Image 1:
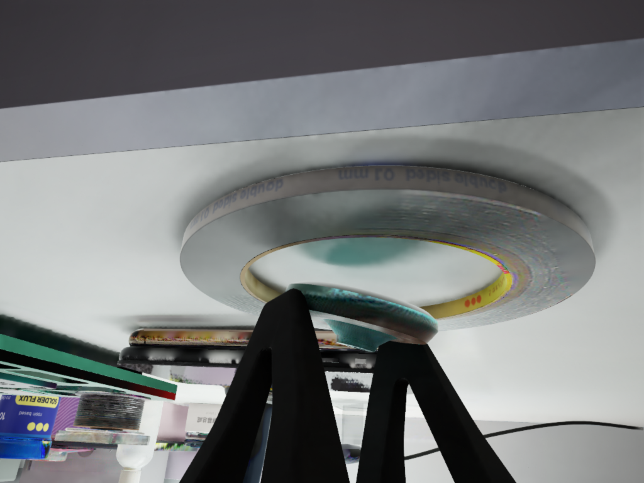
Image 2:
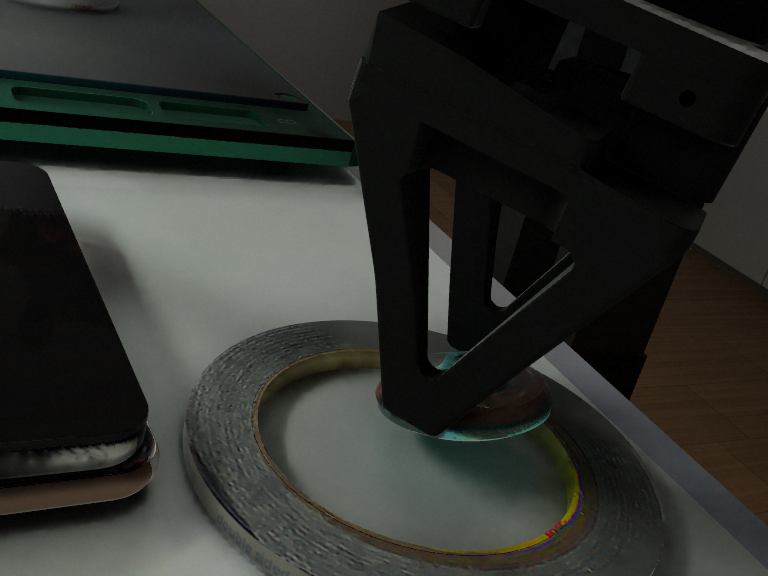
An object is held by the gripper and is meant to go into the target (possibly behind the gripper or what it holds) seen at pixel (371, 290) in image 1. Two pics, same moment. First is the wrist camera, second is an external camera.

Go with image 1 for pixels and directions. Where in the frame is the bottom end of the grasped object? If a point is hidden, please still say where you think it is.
[362, 298]
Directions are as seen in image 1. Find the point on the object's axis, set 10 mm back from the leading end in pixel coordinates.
[354, 333]
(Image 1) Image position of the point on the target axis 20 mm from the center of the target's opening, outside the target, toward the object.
[371, 355]
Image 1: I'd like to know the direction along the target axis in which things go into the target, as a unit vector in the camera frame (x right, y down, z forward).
[0.05, -0.91, 0.41]
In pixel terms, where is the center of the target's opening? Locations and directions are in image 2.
[417, 436]
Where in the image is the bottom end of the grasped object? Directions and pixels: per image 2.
[463, 409]
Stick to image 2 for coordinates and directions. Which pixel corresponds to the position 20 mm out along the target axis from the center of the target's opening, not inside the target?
[438, 367]
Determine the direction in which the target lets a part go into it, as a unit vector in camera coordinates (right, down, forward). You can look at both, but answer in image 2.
[-0.23, 0.88, 0.41]
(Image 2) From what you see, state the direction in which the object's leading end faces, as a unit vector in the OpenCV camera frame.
[0.00, 0.96, 0.28]
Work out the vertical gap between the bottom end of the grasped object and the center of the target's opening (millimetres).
6.3 mm
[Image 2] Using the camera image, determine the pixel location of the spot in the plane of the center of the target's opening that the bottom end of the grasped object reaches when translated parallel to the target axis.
[456, 429]
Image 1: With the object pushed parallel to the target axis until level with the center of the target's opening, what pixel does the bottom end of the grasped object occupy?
[363, 277]
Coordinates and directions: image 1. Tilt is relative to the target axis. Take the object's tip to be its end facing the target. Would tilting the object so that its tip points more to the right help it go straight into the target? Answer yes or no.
no
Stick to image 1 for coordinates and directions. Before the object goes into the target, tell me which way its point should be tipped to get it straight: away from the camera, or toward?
Away
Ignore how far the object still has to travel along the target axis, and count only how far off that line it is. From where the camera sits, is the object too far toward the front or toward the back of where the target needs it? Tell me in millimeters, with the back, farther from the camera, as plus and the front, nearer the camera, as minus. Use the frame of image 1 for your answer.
-11.8 mm
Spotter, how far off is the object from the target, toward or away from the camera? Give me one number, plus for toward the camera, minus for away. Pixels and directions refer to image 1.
+11.8 mm
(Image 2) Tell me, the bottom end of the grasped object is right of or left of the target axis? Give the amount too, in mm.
Right, 8.7 mm
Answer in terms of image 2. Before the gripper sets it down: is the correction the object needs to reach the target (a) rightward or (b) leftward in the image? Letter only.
b
